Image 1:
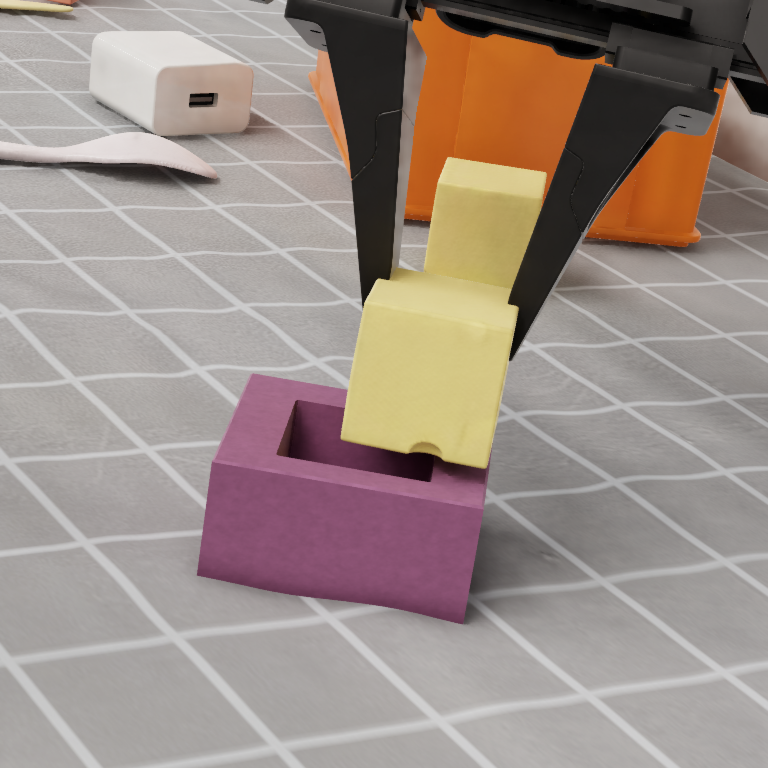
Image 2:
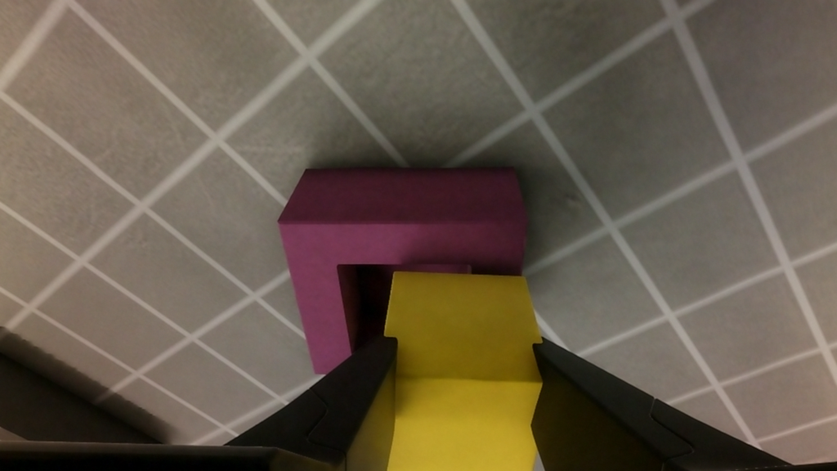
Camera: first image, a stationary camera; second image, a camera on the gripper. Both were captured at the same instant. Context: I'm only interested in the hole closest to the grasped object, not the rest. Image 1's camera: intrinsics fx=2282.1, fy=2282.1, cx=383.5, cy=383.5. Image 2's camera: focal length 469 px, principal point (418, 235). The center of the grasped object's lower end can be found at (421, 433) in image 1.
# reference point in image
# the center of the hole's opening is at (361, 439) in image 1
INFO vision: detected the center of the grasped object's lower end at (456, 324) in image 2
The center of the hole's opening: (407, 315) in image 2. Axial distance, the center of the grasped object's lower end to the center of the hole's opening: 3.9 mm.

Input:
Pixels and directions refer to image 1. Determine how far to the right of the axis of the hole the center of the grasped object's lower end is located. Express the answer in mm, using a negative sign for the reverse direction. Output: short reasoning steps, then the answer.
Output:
Leading end at (421, 433), hole at (361, 439)
Gap along the axis ≈ 3.9 mm
Pushed straight in, it lands at (418, 448)
Its miss has a component of 58.3 px to the right
Scale that way ≈ 4.21 px/mm
Offset = 58.3 / 4.21 = 13.8 mm
So: +13.8

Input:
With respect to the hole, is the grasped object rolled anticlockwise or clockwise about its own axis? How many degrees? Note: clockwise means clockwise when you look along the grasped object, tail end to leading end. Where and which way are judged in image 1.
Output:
3 degrees clockwise

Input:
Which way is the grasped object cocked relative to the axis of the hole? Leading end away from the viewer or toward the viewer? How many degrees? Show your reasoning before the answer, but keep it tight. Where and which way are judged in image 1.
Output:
If it were straight, the grasped object would be seen about 68° from end-on
It's seen about 72° from end-on
Its tail end leans 72 - 68 = 4° away from the viewer, so its leading end points toward the viewer
So: 4 degrees toward
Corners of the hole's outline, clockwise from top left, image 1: (296, 399), (441, 424), (430, 482), (275, 455)
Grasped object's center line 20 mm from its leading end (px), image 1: (435, 353)
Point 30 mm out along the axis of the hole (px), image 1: (379, 321)
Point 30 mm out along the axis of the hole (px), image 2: (398, 406)
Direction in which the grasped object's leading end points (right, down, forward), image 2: [0.04, -0.51, 0.86]
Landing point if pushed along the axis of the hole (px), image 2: (456, 314)

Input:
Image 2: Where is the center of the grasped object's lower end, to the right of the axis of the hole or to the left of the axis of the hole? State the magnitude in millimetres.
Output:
13.8 mm right
